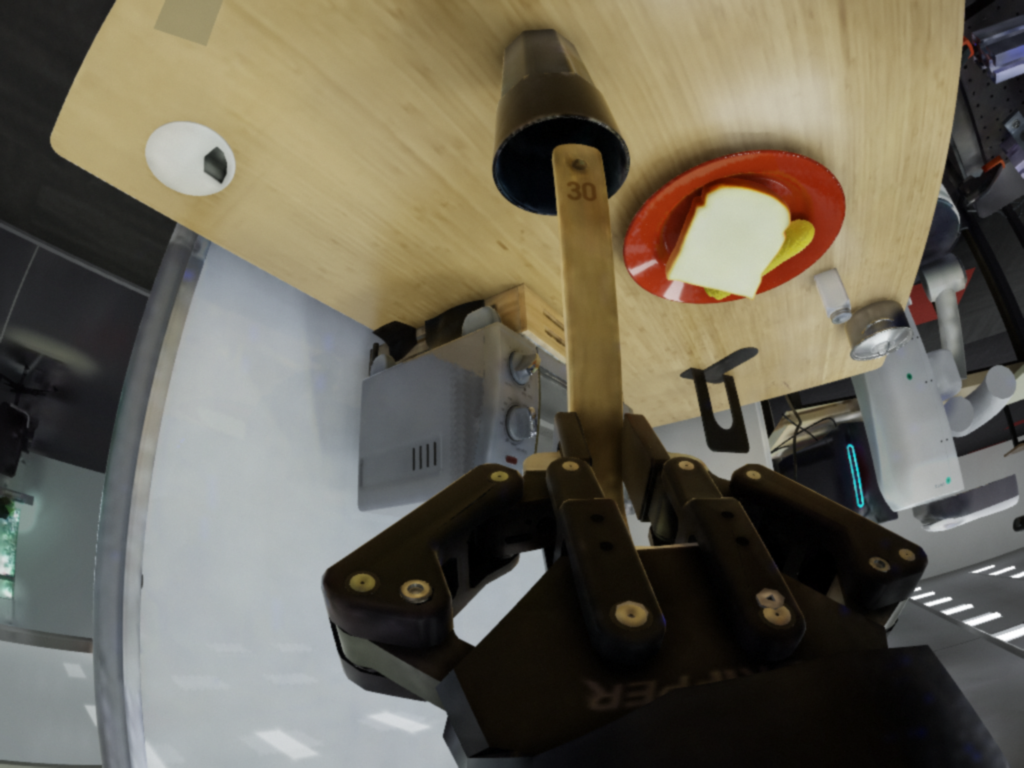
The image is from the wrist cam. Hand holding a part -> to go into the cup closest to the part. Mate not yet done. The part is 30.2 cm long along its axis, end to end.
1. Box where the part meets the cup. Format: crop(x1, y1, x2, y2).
crop(320, 0, 710, 390)
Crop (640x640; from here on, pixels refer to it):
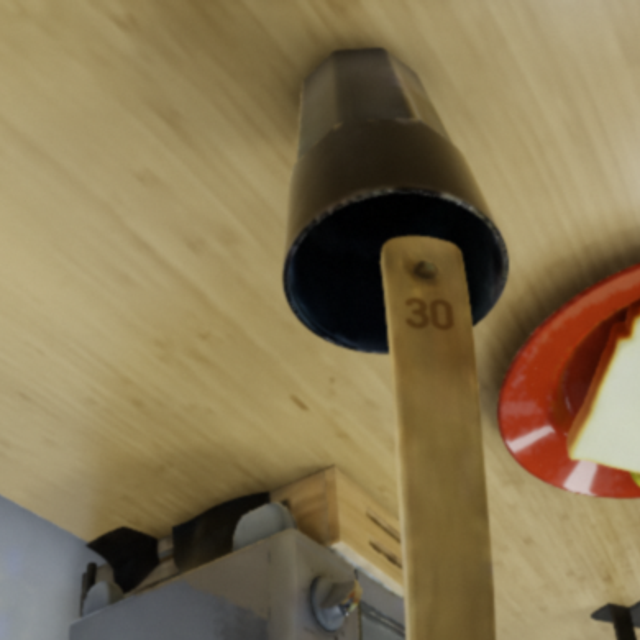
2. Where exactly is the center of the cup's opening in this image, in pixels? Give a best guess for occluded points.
(397, 279)
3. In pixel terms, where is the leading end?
(418, 243)
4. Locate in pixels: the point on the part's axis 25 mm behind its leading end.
(424, 301)
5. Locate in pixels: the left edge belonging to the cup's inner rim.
(291, 299)
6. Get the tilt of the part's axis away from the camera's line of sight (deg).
43.4
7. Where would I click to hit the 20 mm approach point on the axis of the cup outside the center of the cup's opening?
(404, 320)
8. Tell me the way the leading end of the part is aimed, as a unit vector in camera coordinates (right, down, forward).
[0.01, -0.94, 0.33]
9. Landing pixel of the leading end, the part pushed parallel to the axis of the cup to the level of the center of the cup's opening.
(413, 222)
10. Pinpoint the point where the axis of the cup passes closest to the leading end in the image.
(401, 301)
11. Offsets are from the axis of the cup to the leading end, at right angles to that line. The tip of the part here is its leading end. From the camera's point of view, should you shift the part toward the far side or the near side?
The far side
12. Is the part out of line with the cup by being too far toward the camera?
Yes
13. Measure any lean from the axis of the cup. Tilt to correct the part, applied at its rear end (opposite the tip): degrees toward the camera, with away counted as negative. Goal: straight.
2.9°
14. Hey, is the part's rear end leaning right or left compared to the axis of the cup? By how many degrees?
4.5° left
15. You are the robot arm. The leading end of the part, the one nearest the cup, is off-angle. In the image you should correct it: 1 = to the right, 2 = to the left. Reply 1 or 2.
2
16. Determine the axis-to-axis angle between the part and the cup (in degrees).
5.3
